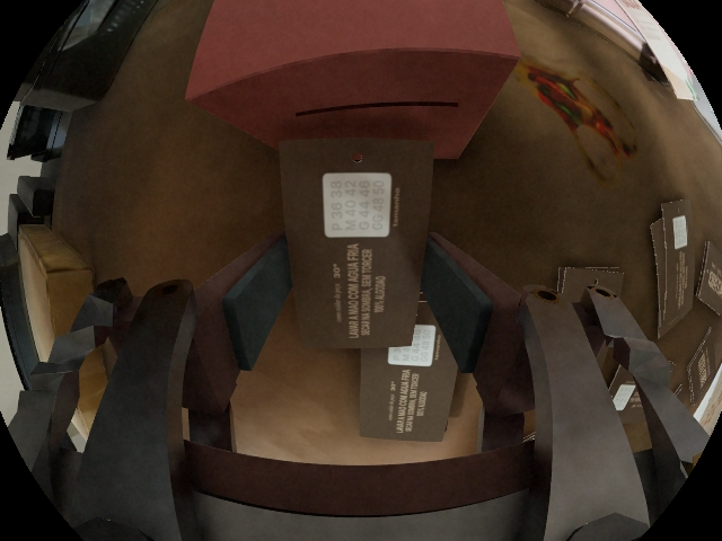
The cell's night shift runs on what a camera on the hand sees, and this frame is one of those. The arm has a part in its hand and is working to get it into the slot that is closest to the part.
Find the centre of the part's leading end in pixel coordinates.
(357, 137)

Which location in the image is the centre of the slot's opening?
(373, 105)

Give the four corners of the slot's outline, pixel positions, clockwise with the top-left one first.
(292, 113), (459, 102), (458, 106), (295, 116)

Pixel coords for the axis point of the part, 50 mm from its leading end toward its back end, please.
(357, 276)

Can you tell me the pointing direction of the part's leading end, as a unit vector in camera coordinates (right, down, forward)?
[0.01, -0.88, -0.47]

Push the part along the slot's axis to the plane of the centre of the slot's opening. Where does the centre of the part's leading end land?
(357, 113)

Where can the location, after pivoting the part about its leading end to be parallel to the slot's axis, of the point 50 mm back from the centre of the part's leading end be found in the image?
(358, 295)

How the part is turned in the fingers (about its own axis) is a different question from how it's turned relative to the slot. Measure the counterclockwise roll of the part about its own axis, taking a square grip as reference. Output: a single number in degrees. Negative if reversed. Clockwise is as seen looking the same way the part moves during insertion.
-2

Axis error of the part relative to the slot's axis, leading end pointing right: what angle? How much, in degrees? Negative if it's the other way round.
1

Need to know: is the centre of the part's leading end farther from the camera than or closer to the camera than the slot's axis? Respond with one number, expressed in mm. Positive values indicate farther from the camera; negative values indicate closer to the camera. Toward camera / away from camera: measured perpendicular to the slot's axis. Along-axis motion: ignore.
6

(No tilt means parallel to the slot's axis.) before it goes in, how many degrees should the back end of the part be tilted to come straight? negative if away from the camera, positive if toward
+21°

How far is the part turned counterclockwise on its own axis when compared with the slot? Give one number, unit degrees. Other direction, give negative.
-12

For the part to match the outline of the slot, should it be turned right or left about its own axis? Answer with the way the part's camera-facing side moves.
left
